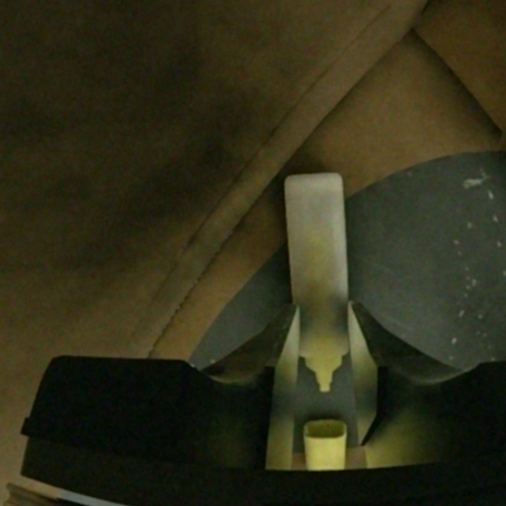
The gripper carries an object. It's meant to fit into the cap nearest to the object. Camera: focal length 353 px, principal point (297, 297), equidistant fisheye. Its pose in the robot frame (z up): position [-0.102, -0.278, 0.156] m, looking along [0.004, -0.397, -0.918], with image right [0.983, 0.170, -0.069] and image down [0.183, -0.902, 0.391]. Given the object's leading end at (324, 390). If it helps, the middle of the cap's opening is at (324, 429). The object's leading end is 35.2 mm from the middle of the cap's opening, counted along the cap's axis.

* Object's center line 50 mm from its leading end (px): (320, 292)

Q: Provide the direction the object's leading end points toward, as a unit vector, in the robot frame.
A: [0.24, -0.97, 0.06]
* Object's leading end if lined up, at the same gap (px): (323, 379)

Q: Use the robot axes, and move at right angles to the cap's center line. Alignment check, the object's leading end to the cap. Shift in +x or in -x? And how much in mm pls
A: -x, 1 mm

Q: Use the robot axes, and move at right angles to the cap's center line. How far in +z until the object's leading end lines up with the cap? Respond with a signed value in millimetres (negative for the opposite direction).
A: -9
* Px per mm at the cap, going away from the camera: 1.2
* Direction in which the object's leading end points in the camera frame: [0.07, 0.94, 0.33]
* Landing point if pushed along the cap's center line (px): (326, 440)

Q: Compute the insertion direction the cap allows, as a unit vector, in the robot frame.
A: [0.23, -0.97, 0.00]

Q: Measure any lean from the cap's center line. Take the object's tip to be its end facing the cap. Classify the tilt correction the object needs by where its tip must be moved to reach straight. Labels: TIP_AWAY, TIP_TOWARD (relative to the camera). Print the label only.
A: TIP_AWAY
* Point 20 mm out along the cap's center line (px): (324, 402)

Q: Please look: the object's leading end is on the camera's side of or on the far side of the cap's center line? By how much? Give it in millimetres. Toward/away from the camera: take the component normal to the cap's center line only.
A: Camera's side, 9 mm

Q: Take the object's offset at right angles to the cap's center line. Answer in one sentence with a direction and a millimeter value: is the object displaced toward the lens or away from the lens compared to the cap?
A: It is displaced 9 mm toward the lens.
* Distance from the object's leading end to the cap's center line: 9 mm
